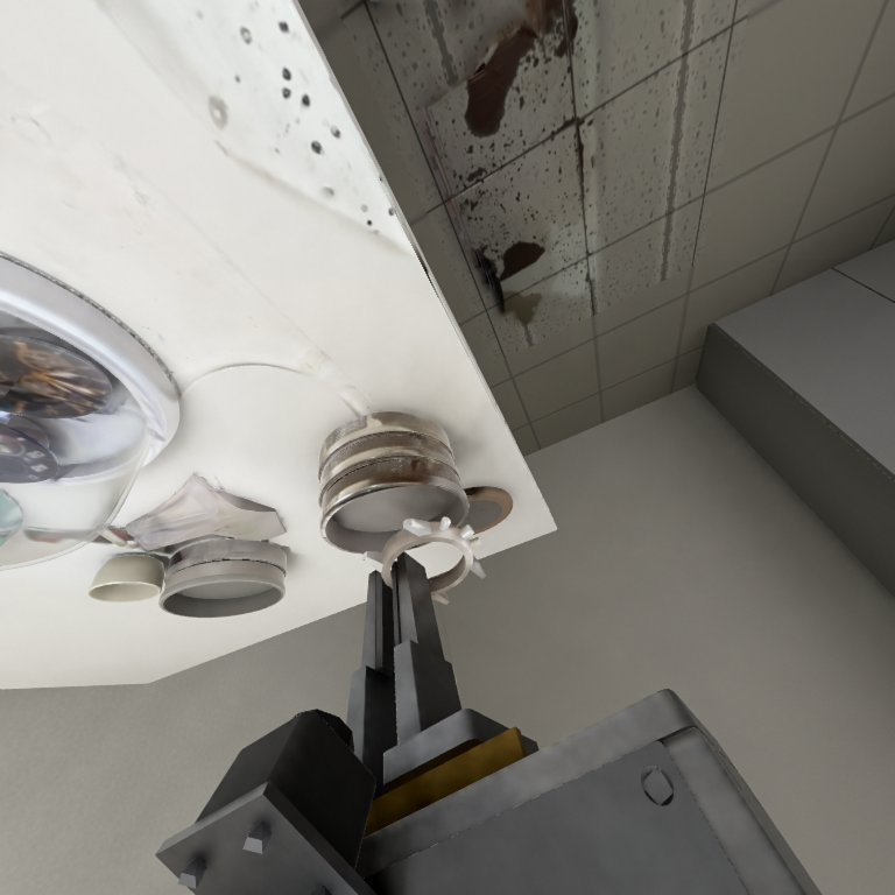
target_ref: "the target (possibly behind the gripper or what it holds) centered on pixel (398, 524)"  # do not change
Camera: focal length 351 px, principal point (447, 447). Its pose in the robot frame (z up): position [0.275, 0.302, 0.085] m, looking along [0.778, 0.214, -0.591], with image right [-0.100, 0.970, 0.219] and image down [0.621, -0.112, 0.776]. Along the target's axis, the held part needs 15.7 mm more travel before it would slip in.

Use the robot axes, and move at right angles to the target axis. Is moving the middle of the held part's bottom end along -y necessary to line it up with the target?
Yes
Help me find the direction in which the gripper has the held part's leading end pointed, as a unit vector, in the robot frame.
[0.33, 0.05, -0.94]
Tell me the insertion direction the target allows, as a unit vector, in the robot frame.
[0.00, 0.00, -1.00]
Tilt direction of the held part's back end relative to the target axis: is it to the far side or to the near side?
Near side
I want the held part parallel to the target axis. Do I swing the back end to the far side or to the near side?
Far side
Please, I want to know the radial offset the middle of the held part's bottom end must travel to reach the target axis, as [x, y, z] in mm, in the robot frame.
[-0.1, -10.2, 0.0]
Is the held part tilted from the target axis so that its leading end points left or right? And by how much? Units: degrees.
Right, 1.3 degrees
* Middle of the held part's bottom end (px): (426, 552)
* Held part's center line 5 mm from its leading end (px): (427, 561)
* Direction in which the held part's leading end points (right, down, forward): [-0.19, -0.53, 0.83]
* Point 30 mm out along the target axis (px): (408, 589)
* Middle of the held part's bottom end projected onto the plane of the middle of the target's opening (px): (419, 520)
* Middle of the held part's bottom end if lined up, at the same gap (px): (403, 556)
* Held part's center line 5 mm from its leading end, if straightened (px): (428, 563)
